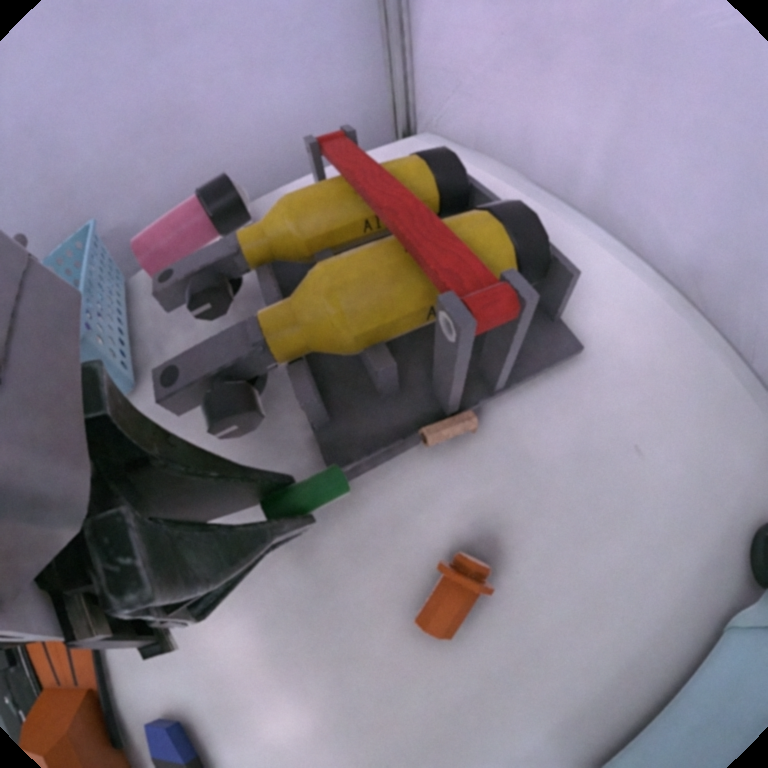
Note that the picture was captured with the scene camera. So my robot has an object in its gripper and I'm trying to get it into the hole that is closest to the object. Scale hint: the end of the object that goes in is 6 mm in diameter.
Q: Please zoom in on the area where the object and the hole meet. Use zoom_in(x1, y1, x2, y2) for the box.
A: zoom_in(360, 380, 460, 480)
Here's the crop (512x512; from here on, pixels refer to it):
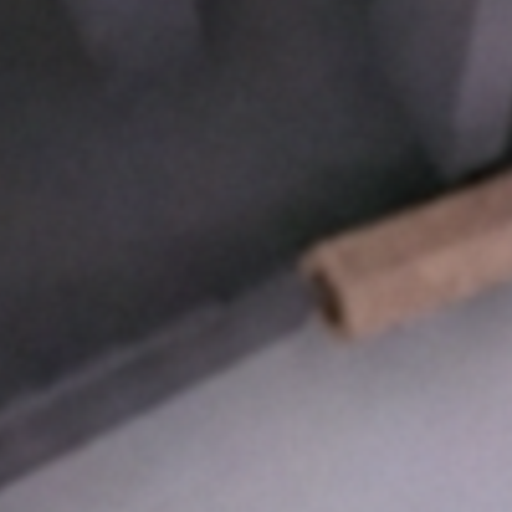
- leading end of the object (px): [317, 289]
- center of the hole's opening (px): [326, 297]
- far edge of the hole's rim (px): [316, 301]
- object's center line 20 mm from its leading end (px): [163, 372]
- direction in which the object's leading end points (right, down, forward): [0.85, -0.38, 0.37]
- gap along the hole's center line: 1 mm
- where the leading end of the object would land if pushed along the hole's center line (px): [328, 285]
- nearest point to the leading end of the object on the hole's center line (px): [316, 301]
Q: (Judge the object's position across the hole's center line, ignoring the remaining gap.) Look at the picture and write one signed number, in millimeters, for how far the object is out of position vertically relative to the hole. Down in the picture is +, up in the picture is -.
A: -1 mm
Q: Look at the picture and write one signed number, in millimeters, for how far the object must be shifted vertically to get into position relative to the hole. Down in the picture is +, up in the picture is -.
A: +1 mm
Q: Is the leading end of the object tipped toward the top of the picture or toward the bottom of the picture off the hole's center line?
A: up
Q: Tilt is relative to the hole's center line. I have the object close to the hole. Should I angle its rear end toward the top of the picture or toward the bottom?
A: Top
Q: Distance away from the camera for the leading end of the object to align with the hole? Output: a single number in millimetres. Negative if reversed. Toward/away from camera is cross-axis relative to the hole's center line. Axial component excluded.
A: 2
